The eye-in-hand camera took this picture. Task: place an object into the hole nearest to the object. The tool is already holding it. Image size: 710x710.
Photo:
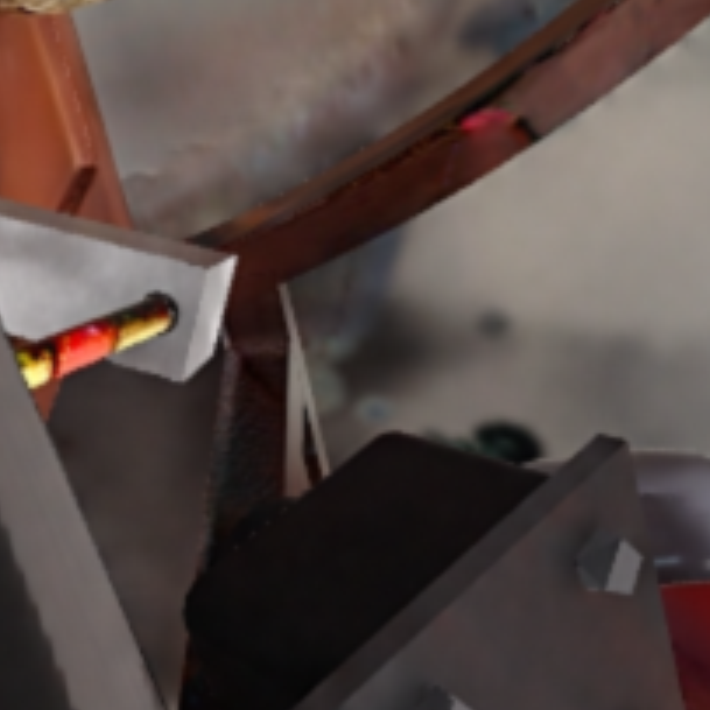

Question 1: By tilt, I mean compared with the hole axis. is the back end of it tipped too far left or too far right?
left
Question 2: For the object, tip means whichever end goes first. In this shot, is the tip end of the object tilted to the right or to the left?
It's tilted to the right.
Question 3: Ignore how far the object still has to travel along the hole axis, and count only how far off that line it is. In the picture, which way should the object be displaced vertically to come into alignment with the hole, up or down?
Down
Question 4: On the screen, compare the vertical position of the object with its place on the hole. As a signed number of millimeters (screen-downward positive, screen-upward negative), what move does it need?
+2 mm
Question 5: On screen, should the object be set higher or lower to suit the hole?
lower
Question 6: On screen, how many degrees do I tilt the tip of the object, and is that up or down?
7.4°, down
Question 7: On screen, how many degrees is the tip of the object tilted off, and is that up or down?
7.4°, up
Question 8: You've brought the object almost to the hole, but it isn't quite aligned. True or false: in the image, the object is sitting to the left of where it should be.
False
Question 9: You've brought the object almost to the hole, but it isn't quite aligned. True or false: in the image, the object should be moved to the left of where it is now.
True
